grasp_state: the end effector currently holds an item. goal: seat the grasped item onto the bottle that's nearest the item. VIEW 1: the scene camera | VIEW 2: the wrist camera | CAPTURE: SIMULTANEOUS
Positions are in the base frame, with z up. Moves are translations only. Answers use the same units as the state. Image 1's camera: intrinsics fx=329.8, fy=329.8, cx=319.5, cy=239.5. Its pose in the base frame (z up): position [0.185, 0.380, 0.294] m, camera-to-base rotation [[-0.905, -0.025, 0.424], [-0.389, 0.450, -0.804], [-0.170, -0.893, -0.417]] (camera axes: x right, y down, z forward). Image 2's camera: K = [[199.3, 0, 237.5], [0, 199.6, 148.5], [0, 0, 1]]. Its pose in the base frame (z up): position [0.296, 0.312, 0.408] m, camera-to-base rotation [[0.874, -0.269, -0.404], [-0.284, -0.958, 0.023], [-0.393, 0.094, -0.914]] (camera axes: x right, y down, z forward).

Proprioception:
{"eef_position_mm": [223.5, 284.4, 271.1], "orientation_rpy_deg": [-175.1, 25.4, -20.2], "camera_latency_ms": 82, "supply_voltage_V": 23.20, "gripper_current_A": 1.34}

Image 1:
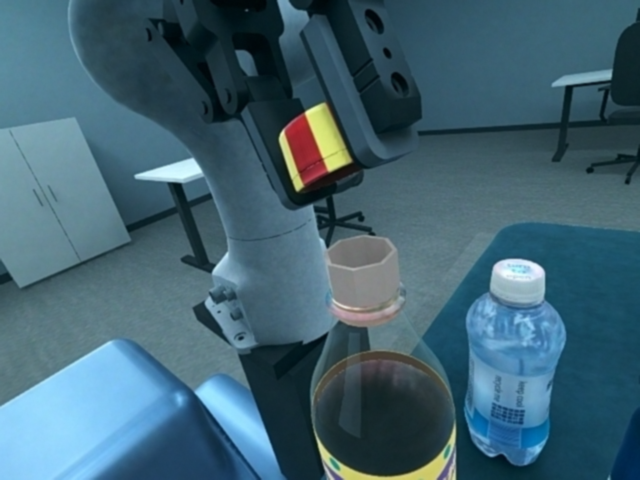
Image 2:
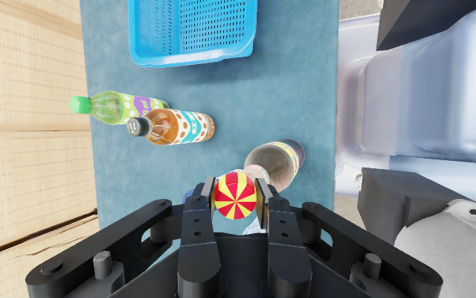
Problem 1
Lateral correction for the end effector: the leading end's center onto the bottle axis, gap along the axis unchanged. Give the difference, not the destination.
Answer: [-0.8, -2.1, 0.0]
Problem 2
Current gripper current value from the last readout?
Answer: 1.34 A
